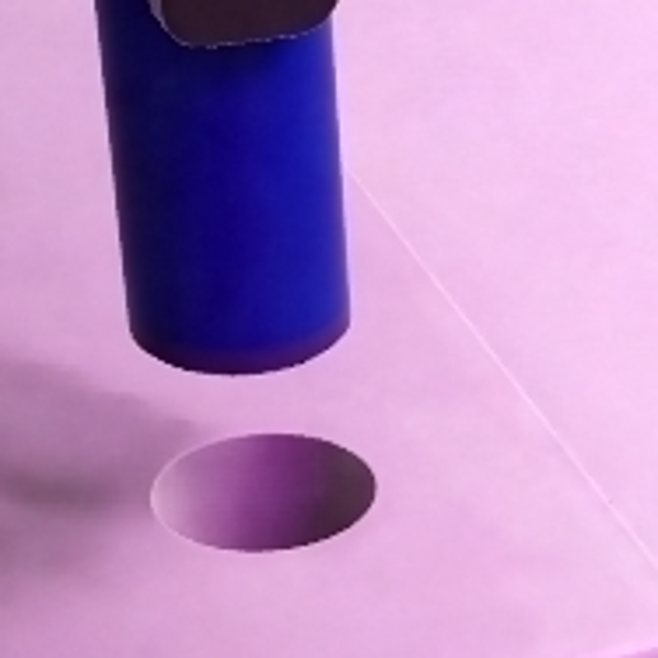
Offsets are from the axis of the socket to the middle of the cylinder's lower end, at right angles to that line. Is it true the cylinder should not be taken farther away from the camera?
No

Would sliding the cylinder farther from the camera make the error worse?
No

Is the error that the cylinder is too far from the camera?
No

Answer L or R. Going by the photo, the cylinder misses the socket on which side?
L

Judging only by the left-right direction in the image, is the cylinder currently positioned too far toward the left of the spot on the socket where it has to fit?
Yes
